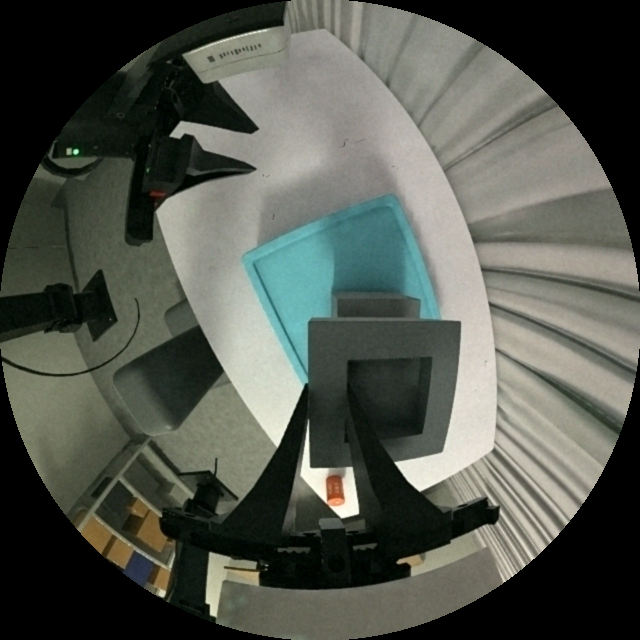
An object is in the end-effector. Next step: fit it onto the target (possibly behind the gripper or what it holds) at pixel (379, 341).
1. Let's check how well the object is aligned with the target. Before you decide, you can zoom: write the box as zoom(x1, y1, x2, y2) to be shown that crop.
zoom(210, 280, 460, 530)
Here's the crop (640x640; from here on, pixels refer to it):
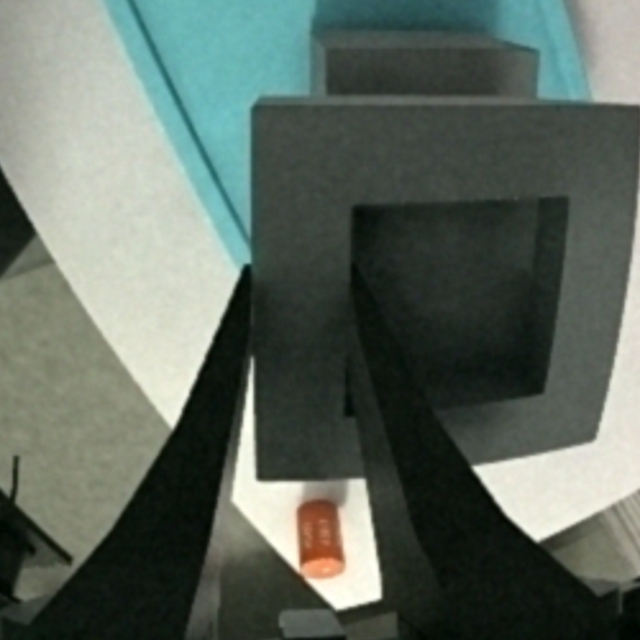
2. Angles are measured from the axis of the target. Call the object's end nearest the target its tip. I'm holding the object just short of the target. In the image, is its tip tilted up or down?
Down
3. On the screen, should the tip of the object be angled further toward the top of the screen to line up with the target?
Yes
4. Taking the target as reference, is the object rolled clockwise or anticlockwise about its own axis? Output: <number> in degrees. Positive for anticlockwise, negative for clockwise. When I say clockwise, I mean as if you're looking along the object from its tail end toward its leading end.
-1
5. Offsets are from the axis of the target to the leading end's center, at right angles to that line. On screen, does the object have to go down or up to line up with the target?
Up
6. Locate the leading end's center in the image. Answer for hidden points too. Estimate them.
(387, 224)
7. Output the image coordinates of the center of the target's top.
(434, 158)
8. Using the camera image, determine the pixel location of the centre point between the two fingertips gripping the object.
(298, 275)
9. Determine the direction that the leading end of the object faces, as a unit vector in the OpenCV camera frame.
[-0.02, -0.03, 1.00]
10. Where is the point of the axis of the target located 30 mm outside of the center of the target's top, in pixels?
(457, 183)
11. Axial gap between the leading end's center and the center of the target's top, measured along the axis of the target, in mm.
Hard to tell at this size: about 13 to 38 mm. A closer look would settle it.
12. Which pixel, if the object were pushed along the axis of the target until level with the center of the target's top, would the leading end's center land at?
(370, 189)
